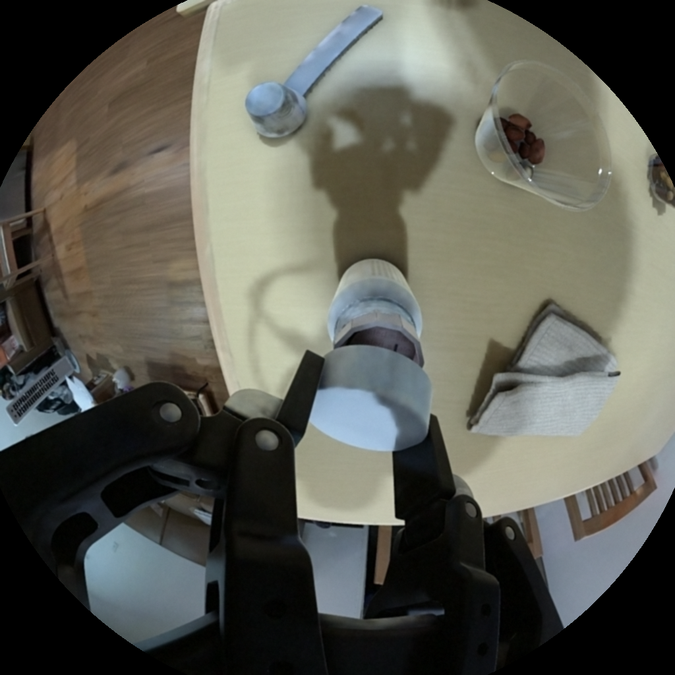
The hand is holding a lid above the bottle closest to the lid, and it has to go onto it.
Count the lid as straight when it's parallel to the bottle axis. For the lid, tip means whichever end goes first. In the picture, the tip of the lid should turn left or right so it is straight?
left

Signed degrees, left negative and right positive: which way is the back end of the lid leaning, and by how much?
-13°

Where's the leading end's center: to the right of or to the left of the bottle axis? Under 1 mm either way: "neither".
Left

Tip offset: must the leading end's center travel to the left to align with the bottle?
No

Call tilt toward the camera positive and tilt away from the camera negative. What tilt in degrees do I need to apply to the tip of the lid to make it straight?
-16°

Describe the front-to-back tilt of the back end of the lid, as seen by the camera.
Leaning away from the camera

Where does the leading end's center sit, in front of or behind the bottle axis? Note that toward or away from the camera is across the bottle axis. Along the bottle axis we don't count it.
Behind

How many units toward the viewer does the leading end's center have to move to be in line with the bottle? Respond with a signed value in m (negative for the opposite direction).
0.002

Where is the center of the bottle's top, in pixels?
(377, 364)

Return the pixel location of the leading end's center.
(373, 386)

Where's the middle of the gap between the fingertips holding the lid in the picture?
(363, 401)

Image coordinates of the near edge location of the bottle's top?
(376, 321)

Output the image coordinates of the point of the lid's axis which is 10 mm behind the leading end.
(366, 409)

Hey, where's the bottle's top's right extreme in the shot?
(424, 362)

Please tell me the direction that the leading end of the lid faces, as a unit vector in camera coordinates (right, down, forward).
[0.30, -0.68, 0.67]

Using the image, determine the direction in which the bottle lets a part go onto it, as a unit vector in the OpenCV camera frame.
[0.11, -0.47, 0.88]

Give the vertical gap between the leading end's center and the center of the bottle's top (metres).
0.011

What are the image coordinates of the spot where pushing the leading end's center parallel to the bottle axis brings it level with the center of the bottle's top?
(372, 369)

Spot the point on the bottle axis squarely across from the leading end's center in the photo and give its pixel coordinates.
(378, 381)
